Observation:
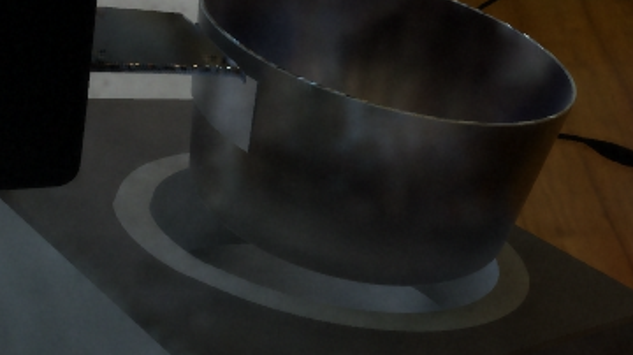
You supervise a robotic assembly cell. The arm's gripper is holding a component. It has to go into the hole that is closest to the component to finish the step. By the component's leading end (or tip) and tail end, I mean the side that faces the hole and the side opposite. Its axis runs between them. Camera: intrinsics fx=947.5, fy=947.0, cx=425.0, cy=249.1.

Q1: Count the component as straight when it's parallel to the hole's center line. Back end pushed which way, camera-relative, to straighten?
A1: Away from the camera.
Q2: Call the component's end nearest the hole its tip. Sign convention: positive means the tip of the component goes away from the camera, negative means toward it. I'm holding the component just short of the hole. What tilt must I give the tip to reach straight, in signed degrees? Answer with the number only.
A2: -9
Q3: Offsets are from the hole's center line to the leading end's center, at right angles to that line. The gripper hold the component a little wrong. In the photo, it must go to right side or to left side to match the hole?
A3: Left side
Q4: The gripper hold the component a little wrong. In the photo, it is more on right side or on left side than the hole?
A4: Right side
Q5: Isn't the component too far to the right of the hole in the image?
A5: Yes
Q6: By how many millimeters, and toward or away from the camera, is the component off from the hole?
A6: 3 mm away from the camera.
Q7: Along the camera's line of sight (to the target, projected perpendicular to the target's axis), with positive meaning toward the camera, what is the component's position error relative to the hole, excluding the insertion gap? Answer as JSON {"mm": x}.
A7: {"mm": -3}
